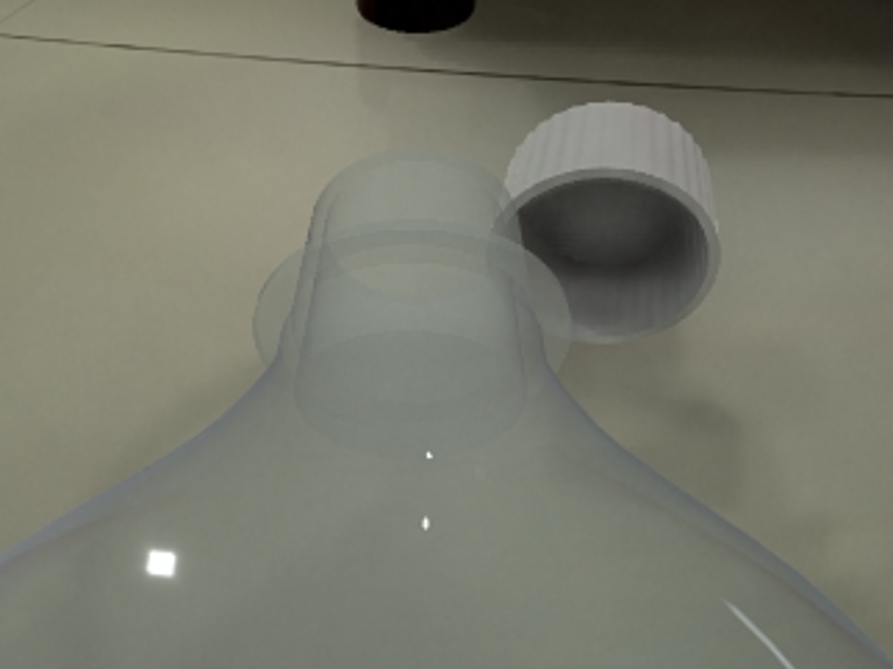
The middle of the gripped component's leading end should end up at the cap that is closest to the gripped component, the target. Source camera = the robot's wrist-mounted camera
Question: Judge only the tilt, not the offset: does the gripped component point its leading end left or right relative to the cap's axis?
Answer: Left

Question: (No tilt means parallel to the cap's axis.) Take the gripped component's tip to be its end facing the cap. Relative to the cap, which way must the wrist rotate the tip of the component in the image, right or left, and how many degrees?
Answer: Right, 15.0 degrees

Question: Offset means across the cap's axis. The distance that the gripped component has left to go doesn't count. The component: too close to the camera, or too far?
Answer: Too close

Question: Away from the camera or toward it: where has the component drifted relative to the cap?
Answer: Toward it

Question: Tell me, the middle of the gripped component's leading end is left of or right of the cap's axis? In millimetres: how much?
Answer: Left, 23 mm

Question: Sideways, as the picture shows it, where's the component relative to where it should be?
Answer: Too far left

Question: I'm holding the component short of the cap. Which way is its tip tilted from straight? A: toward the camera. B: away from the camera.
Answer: B
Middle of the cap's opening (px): (602, 265)
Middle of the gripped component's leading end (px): (414, 233)
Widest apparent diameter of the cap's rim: 213 px
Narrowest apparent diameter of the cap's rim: 159 px
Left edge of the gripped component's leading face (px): (311, 224)
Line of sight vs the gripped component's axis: 40.8°
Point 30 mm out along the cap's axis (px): (575, 471)
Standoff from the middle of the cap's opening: 5 mm
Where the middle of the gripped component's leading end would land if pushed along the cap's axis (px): (425, 209)
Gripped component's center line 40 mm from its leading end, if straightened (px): (274, 525)
